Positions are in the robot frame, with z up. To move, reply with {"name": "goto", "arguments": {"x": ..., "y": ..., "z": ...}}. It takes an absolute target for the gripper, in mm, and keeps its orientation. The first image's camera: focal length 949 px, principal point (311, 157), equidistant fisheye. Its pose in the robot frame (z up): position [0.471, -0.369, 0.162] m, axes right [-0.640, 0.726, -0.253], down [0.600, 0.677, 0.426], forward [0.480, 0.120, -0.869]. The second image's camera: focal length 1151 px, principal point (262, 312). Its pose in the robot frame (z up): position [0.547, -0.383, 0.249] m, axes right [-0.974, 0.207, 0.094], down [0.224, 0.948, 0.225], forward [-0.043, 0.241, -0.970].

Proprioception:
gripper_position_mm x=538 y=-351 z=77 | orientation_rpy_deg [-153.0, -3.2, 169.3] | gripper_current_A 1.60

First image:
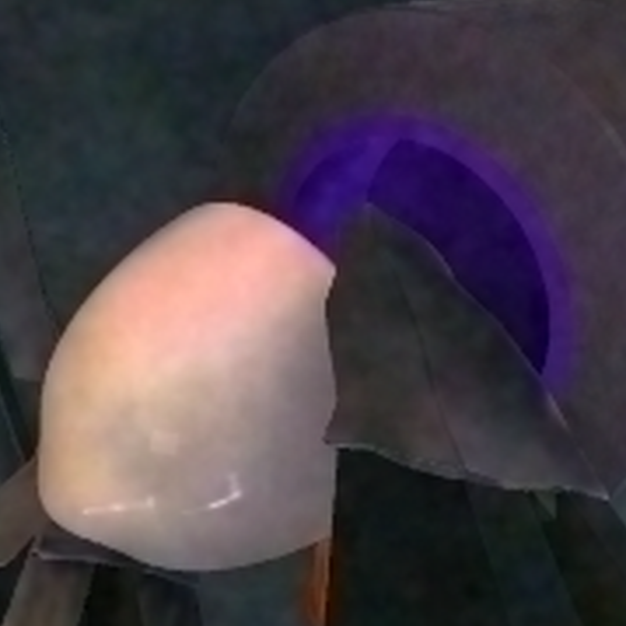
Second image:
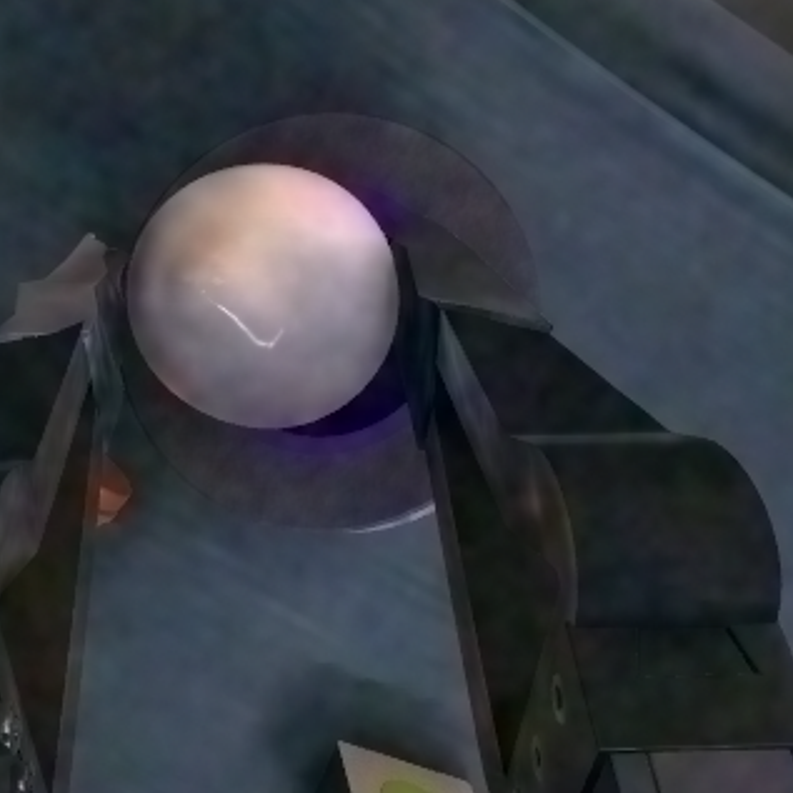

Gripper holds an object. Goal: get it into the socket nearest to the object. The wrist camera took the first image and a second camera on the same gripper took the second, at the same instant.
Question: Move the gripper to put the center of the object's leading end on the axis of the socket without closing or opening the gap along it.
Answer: {"name": "goto", "arguments": {"x": 533, "y": -351, "z": 78}}
